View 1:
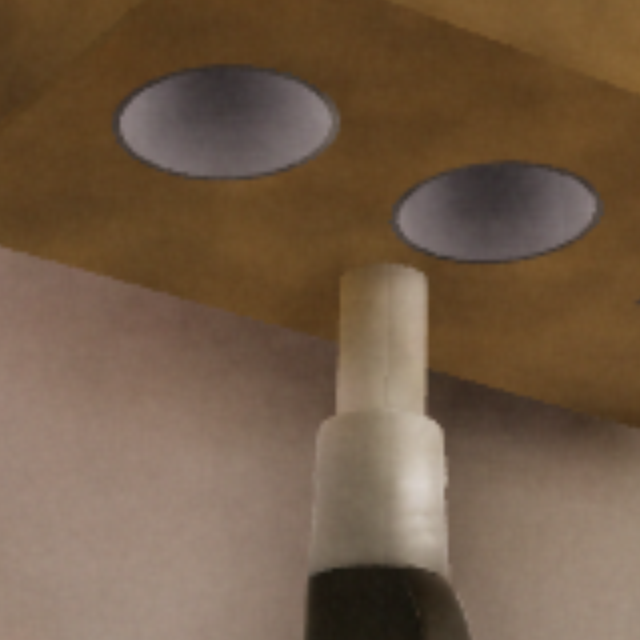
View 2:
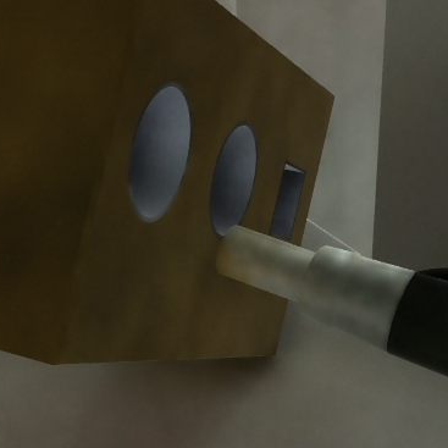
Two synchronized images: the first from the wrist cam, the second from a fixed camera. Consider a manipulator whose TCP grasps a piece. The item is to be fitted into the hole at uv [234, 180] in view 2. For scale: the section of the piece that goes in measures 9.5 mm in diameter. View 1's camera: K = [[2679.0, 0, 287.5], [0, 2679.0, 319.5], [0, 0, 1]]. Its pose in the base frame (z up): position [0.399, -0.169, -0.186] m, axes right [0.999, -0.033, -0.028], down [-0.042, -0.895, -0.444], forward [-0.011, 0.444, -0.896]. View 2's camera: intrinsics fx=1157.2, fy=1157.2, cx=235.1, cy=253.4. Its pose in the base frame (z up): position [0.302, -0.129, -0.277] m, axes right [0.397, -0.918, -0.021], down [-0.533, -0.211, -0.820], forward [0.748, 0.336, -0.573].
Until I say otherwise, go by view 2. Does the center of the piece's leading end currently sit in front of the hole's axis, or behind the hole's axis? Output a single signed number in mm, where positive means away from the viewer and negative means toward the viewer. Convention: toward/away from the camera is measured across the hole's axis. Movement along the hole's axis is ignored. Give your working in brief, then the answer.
View 2: leading end at [226, 248], hole at [234, 180]
View 1: leading end at [383, 276], hole at [496, 214]
Let g be the gap along the axis, d the offset away from view 2's camera, and s the offset downward in view 2
s ≈ 8.1 mm
In view 2 it looks 0.7 mm out along the axis: 0.94 g + 0.35 d - 0.01 s = 0.7
In view 1 it looks -8.2 mm across the axis (right is positive): 0.77 d - 0.64 s = -8.2
Solving: g = 2.3 mm, d = -3.9 mm
Answer: -3.9

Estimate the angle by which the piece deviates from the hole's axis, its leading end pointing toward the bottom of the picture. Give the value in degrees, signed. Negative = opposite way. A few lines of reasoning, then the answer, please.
Leading end at [226, 248]
20 mm back along its center line: [383, 305]
If it were straight, that would be at [388, 285]
The difference has a component of 20.5 px toward the bottom of the picture
At about 8.87 px/mm, that's 20.5 / 8.87 = 2.3 mm
Its tail end leans asin(2.3 / 20) = 7° that way, so its leading end points toward the top of the picture
Answer: -7
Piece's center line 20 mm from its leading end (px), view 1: [381, 550]
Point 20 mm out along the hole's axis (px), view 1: [516, 479]
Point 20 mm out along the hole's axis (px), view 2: [392, 213]
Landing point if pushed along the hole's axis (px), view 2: [208, 244]
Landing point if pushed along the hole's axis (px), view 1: [382, 248]

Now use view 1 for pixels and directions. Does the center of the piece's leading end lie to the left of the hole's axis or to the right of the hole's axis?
Left

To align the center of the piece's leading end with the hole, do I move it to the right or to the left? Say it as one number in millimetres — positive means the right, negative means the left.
8.2
